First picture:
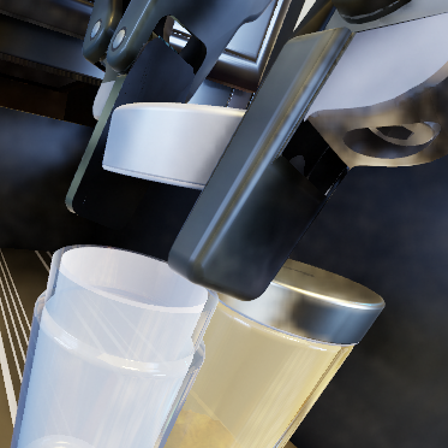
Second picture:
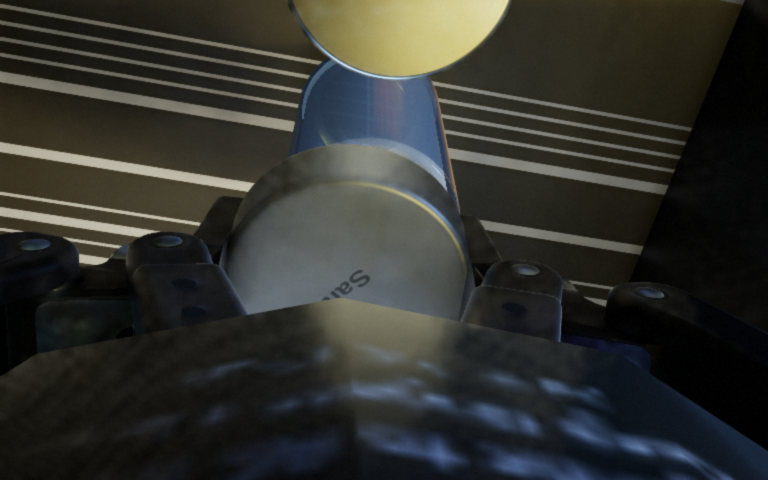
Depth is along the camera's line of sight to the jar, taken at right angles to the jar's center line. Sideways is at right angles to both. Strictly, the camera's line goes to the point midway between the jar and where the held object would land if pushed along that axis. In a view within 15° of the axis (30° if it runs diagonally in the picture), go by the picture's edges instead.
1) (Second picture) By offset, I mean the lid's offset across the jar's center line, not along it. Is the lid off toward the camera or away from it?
toward
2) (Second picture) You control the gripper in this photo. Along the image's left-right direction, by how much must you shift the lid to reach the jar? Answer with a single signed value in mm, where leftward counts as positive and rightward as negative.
-4.0 mm
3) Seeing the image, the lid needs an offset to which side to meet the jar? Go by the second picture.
The right
